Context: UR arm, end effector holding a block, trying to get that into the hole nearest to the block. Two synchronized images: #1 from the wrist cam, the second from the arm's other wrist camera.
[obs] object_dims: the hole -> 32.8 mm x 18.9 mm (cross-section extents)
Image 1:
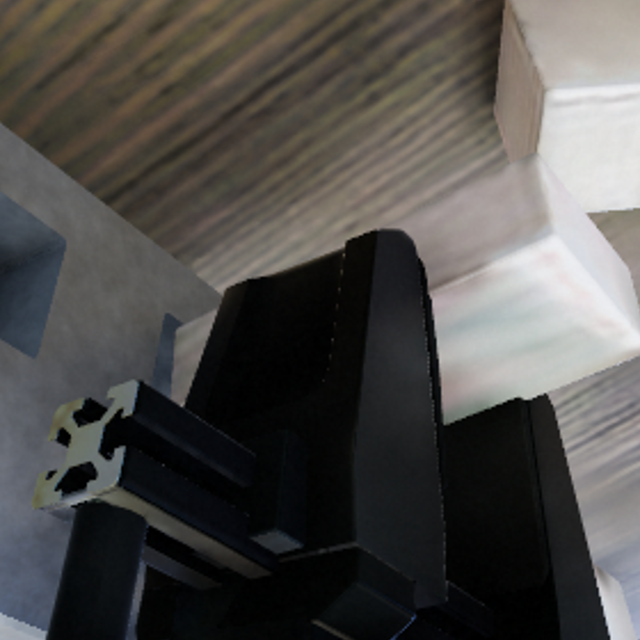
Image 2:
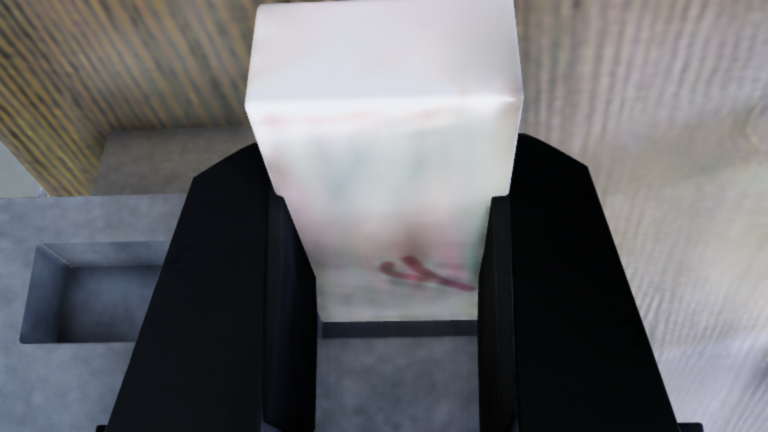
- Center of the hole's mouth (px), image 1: [229, 416]
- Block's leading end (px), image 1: [235, 413]
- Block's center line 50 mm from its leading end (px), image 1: [532, 282]
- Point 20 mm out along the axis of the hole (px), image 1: [338, 383]
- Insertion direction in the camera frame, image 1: [-0.84, 0.29, 0.46]
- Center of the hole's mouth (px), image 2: [405, 284]
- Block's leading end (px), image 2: [404, 282]
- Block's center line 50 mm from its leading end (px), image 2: [389, 102]
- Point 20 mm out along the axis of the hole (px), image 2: [401, 244]
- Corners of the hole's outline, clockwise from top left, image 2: [314, 236], [495, 232], [502, 335], [311, 338]
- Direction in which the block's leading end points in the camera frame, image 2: [0.06, 0.50, 0.86]
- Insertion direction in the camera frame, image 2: [0.06, 0.39, 0.92]
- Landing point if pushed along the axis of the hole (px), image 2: [404, 284]
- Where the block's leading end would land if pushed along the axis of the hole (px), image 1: [228, 415]
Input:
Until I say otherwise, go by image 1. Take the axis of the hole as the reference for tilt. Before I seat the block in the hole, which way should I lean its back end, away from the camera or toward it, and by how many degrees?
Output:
Toward the camera, by 4 degrees.
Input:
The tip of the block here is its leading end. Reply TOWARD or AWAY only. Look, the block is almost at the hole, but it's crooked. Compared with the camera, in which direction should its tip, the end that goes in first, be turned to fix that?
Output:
AWAY
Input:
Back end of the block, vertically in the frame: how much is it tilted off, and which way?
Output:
6°, up
